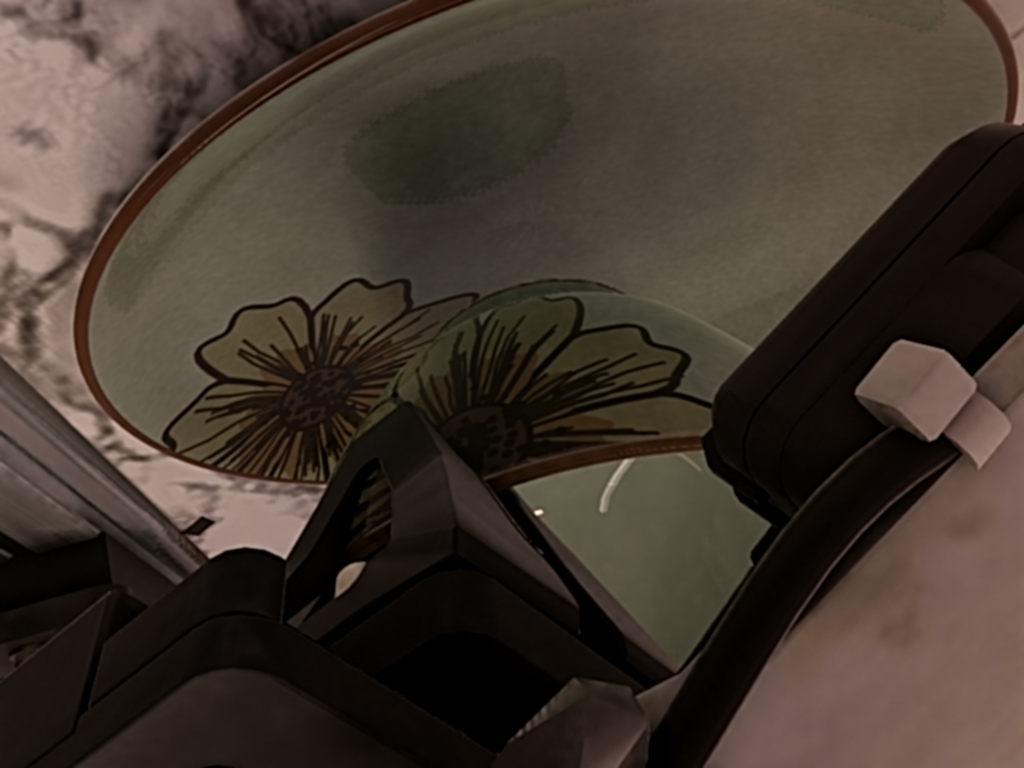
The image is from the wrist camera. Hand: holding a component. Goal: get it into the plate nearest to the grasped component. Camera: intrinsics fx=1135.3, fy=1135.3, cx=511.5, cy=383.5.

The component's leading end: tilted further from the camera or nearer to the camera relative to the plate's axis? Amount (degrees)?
further, 12 deg

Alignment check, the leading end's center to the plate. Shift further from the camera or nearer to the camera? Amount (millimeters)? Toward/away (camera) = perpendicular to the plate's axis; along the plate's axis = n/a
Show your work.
Leading end at (536, 350), plate at (562, 298)
Gap along the axis ≈ 5.6 mm
Pushed straight in, it lands at (529, 329)
Its miss has a component of 18.4 px further from the camera
Scale that way ≈ 1.94 px/mm
Offset = 18.4 / 1.94 = 9.5 mm
Final answer: nearer, 9.5 mm

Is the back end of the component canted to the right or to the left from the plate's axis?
left
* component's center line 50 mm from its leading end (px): (584, 547)
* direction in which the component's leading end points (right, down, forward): [-0.18, -0.80, 0.57]
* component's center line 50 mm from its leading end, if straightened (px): (603, 560)
